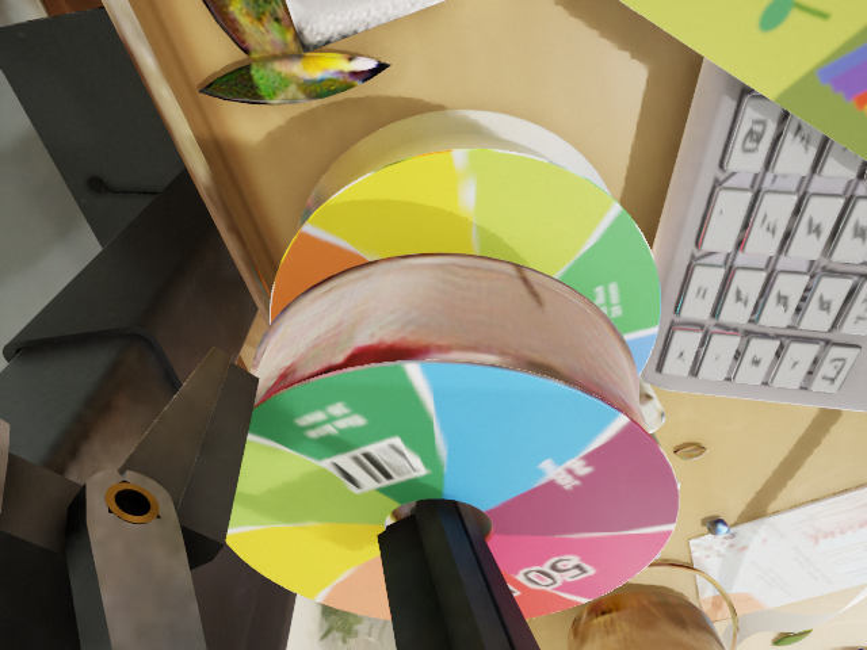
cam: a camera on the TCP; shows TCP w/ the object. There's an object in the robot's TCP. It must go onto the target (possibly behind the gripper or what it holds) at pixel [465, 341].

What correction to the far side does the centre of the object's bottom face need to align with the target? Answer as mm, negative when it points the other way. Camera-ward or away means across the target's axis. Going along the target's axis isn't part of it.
-9.8
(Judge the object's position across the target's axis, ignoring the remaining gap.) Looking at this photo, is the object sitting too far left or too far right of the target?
It's sitting too far left.
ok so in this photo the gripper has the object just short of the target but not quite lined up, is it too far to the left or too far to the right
too far to the left
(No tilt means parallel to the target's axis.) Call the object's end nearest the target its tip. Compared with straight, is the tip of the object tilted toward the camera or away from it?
The tip is tilted 4° toward the camera.
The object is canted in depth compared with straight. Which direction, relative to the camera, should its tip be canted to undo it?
Away from the camera
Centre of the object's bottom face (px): (442, 412)
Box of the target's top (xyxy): [269, 149, 660, 469]
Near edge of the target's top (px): (453, 149)
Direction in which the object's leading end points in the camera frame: [0.04, -0.64, 0.77]
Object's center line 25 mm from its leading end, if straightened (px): (445, 476)
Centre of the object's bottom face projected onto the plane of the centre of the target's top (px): (440, 366)
